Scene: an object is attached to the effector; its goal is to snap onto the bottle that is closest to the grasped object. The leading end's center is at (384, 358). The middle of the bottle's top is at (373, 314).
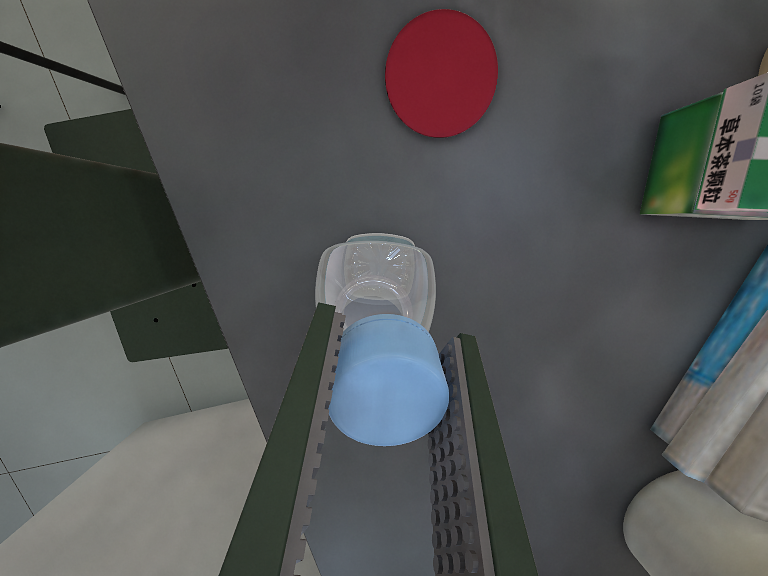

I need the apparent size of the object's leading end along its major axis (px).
104

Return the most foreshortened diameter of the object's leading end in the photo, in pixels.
84

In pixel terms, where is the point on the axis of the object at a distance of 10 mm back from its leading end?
(386, 381)

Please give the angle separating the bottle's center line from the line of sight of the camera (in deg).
18

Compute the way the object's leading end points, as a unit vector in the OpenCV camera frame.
[-0.05, -0.43, 0.90]

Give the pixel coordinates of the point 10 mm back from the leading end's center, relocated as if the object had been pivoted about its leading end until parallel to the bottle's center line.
(384, 374)

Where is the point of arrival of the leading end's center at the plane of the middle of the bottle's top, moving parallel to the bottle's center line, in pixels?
(385, 318)

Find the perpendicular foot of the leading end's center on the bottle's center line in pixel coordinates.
(367, 352)

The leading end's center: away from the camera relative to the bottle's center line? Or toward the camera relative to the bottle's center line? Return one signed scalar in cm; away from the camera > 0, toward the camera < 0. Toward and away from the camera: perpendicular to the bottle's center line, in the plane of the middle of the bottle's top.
0.1

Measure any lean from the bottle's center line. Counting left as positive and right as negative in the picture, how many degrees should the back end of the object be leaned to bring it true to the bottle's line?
4°

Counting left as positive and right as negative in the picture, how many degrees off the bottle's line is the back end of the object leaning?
-4°

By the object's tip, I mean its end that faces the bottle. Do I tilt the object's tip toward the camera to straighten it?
No.

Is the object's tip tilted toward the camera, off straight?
Yes.

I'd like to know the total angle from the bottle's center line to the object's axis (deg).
13
